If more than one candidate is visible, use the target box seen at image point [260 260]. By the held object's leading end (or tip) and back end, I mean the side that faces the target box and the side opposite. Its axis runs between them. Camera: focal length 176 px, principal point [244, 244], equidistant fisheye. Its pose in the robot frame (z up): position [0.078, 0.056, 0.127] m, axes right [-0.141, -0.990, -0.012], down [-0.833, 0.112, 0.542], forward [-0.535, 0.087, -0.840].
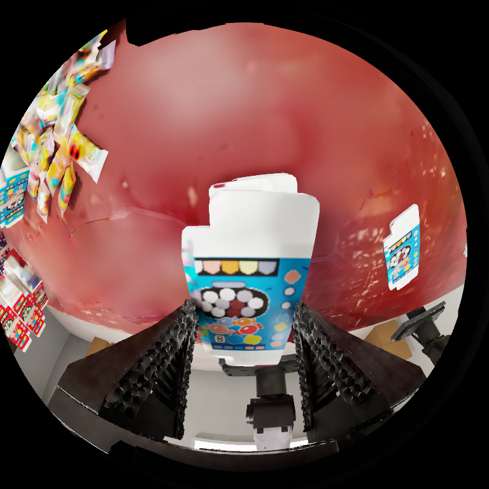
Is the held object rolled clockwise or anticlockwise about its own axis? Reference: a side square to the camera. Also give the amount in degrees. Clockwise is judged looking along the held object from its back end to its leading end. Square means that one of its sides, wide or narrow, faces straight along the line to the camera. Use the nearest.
clockwise, 1°
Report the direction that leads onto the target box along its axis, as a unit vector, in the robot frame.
[0.00, 0.00, -1.00]
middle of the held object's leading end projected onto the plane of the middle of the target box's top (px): [245, 255]
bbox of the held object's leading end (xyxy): [183, 190, 316, 363]
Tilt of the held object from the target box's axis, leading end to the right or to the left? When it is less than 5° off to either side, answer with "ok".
ok
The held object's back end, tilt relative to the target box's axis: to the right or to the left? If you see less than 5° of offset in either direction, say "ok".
ok
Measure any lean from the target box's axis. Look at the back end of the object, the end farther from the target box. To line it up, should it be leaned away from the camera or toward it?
Away
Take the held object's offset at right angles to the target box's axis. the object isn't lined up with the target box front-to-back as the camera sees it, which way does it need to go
back, away from the camera
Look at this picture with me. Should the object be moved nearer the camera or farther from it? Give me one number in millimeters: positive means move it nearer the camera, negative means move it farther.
-6.4 mm
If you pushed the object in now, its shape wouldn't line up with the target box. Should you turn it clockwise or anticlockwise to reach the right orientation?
Turn it anticlockwise.
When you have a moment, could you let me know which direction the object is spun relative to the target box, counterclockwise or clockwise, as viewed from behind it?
Clockwise
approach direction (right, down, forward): [0.01, -0.54, 0.84]
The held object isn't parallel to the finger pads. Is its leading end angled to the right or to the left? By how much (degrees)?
Can't tell exactly from this view: somewhere between 21° left and 25° right. I'd look again from closer, or from another side.
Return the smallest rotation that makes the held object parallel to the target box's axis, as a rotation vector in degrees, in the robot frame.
[-1, -7, 0]
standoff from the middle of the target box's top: 57.0 mm
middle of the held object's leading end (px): [244, 312]
